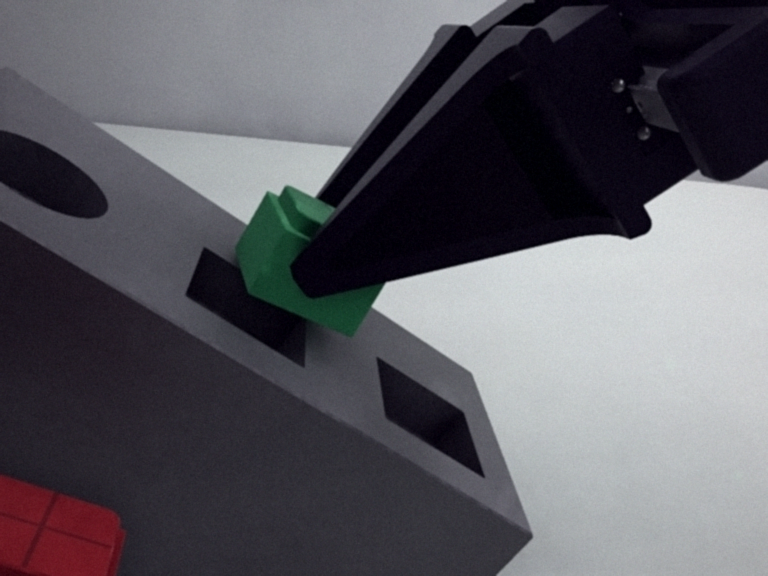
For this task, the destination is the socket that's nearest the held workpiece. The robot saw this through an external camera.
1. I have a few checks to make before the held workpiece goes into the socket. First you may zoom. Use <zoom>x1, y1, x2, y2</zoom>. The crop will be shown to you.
<zoom>150, 140, 450, 440</zoom>
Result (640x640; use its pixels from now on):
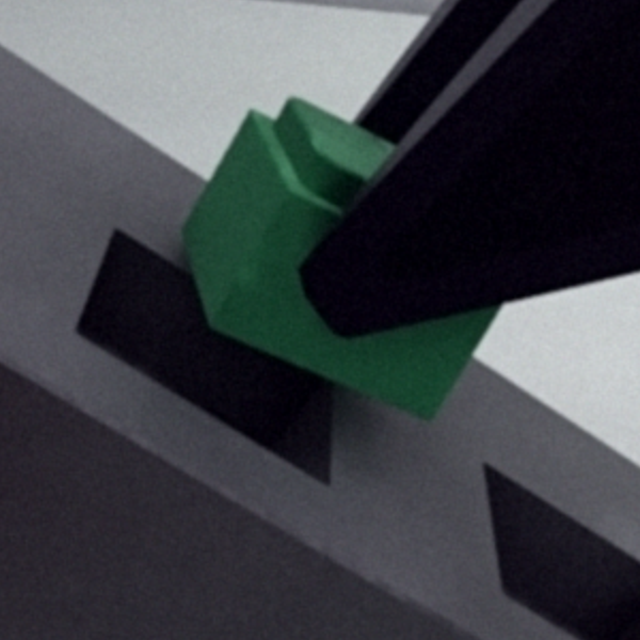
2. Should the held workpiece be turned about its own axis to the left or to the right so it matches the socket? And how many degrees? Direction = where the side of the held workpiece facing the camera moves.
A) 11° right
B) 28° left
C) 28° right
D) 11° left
D
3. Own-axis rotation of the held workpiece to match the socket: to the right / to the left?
Left
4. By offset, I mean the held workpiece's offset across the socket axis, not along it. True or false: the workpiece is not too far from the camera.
False
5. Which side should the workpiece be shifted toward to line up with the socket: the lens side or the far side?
the lens side
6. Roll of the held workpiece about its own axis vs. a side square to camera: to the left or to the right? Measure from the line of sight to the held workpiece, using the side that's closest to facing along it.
Right
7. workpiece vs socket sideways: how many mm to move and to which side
6.4 mm, left
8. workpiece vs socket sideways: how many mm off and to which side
6.4 mm, right
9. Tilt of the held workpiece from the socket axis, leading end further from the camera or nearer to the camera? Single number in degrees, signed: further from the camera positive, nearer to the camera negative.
-3
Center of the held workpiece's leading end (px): (302, 323)
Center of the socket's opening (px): (217, 350)
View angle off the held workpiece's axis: 73°
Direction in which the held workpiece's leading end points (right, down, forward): [-0.52, 0.83, 0.23]
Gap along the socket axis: 3.9 mm
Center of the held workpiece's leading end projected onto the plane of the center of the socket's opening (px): (285, 345)
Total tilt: 7°
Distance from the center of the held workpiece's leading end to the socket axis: 16.5 mm
